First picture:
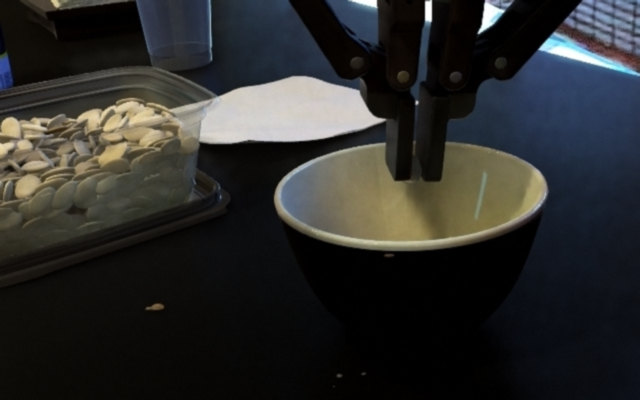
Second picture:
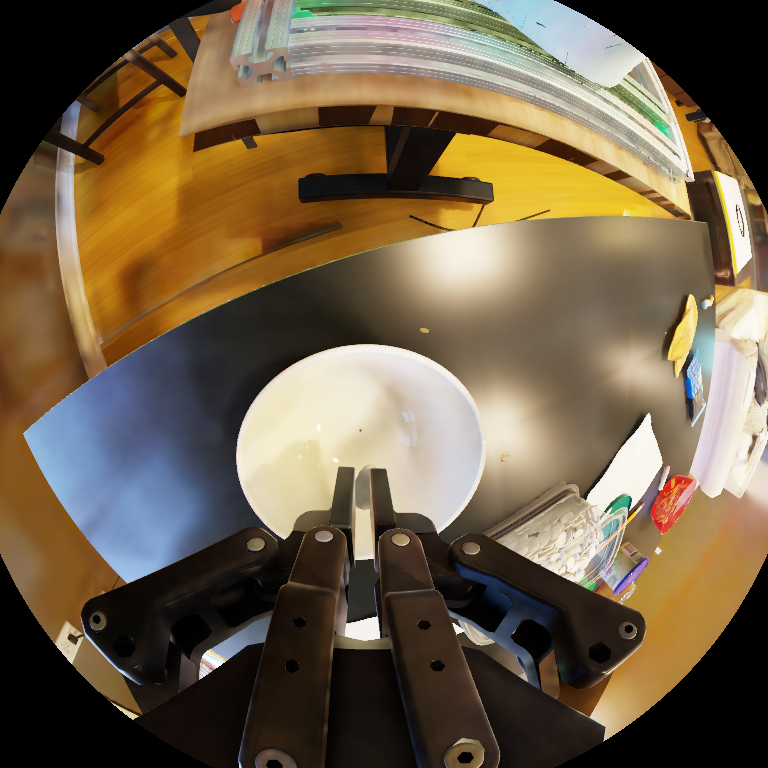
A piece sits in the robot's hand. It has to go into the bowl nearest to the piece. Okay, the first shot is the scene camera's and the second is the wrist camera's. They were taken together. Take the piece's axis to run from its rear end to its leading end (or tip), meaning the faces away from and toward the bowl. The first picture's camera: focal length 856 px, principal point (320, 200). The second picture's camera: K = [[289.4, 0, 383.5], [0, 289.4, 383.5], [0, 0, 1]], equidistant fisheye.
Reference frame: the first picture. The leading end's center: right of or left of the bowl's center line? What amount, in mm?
0.4 mm right
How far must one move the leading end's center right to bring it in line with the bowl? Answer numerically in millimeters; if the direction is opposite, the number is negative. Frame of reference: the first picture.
-0.4
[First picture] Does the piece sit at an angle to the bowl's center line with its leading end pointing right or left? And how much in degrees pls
4° left
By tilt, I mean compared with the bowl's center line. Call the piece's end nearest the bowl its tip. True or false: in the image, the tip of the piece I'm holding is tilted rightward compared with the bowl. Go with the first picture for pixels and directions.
False
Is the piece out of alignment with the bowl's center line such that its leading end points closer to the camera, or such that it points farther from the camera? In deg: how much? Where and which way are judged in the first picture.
15° farther
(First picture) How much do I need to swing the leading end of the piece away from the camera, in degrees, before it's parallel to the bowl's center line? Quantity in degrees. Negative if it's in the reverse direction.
-15
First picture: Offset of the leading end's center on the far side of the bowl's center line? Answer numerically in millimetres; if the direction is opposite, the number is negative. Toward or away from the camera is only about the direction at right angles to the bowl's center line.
0.7
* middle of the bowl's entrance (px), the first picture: (408, 184)
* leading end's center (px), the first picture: (409, 171)
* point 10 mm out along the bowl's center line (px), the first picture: (407, 162)
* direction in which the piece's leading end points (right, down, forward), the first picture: [0.02, 0.78, 0.62]
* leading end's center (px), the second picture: (366, 486)
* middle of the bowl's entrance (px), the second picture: (366, 477)
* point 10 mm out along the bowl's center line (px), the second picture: (369, 491)
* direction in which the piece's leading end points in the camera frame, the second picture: [-0.15, -0.01, 0.99]
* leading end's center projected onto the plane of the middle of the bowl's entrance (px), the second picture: (365, 479)
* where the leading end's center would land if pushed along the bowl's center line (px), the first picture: (409, 183)
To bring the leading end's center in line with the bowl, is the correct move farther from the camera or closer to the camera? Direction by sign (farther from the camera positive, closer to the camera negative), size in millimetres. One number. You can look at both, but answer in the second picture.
-0.5
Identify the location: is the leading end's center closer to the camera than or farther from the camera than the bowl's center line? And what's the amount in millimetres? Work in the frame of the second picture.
0.5 mm farther
